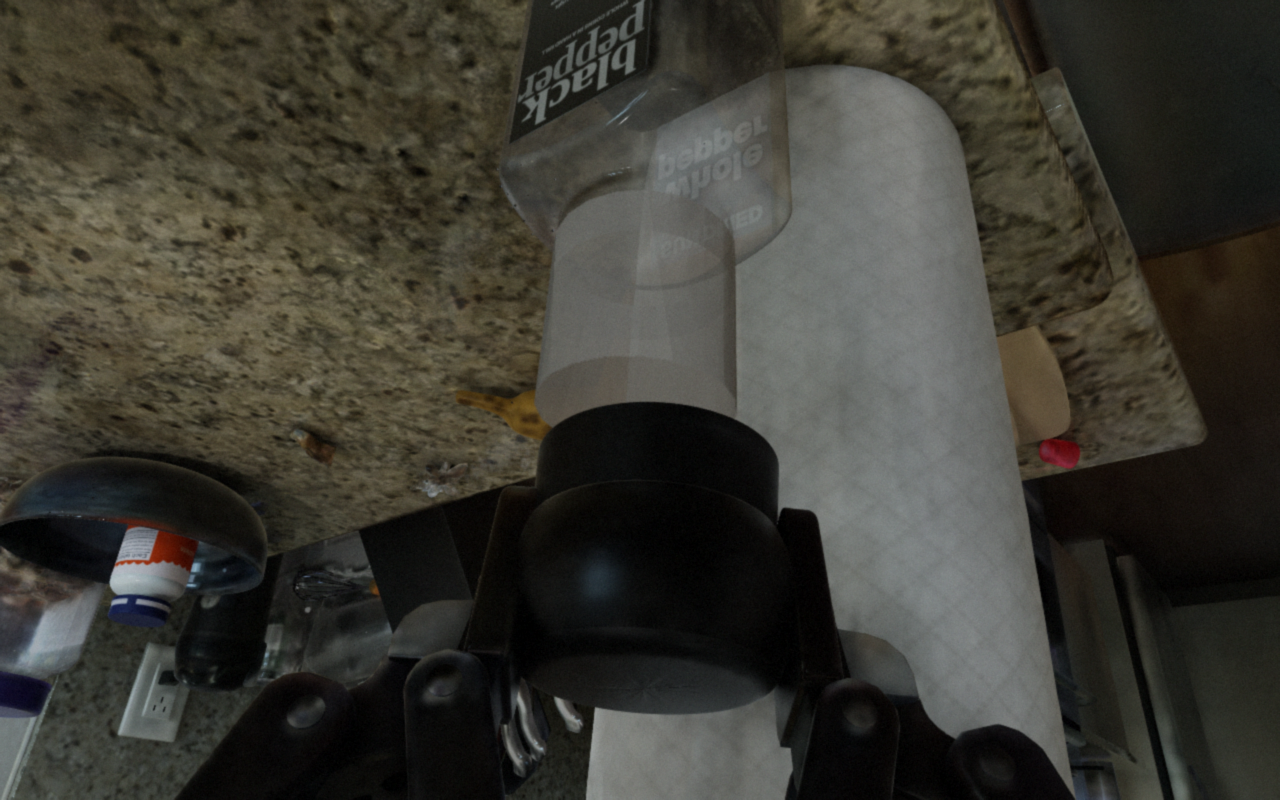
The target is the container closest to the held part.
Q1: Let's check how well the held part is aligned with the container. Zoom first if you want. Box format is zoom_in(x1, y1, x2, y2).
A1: zoom_in(370, 200, 890, 720)
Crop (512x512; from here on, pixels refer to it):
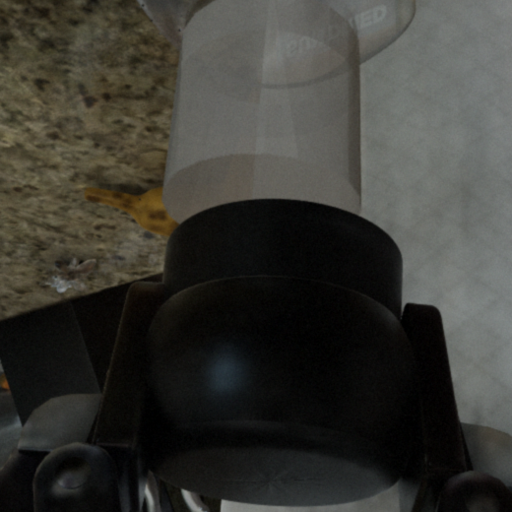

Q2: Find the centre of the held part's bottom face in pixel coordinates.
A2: [283, 261]

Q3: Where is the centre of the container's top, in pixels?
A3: [261, 206]

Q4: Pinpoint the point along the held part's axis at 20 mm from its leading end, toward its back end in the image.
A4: [277, 354]

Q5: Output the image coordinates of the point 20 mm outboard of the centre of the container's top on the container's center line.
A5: [256, 295]

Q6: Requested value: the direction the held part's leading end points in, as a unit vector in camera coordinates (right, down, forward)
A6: [0.07, -0.84, 0.55]

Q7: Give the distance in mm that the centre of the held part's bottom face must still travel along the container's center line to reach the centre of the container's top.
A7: 12.5 mm

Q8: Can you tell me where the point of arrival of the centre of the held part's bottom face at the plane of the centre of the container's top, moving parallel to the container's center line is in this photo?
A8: [285, 207]

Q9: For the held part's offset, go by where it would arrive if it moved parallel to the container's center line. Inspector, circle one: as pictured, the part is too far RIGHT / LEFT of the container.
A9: Right

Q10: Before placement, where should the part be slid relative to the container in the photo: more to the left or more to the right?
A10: It should be slid more to the left.

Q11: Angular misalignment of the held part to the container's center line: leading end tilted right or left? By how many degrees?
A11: 1° right

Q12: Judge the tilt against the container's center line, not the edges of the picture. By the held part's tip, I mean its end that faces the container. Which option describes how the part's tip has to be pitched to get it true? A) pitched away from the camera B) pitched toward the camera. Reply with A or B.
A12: B
